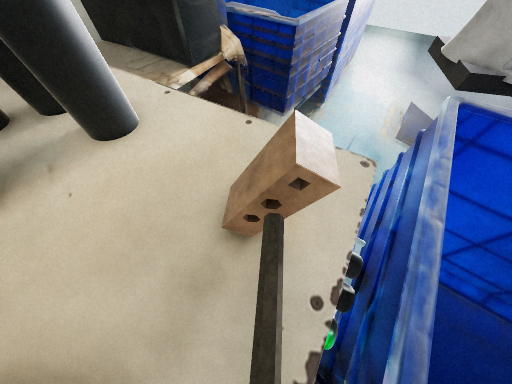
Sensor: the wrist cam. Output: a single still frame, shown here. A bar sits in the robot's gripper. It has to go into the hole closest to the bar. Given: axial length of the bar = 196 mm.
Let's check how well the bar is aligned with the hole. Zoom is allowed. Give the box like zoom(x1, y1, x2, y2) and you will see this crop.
zoom(180, 140, 340, 300)
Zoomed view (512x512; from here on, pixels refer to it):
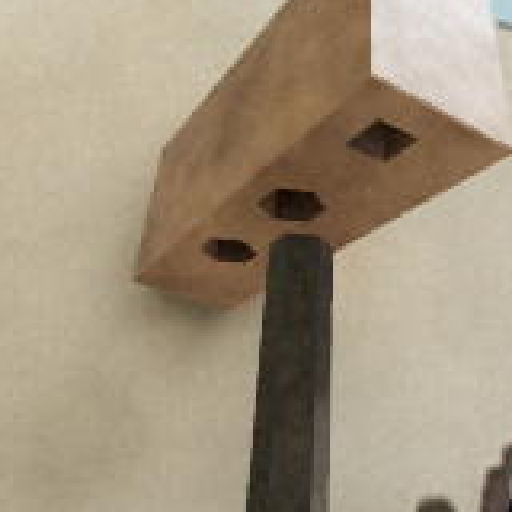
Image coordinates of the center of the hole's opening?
[292, 205]
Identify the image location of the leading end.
[301, 247]
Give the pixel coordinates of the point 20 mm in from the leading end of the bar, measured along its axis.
[294, 375]
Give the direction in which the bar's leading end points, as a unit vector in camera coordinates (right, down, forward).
[0.10, -0.81, 0.57]
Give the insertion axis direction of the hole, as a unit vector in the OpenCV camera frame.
[0.11, -0.82, 0.57]
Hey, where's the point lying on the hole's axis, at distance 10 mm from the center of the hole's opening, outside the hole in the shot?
[288, 255]
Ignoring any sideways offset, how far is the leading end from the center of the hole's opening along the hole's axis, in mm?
12.5 mm
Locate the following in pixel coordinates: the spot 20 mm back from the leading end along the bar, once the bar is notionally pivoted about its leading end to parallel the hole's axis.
[293, 375]
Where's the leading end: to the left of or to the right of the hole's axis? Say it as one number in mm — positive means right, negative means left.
2.0
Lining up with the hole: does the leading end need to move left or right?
left
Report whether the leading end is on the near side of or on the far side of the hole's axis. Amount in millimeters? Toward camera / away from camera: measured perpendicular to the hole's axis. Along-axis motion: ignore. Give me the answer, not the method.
8.2 mm to the near side
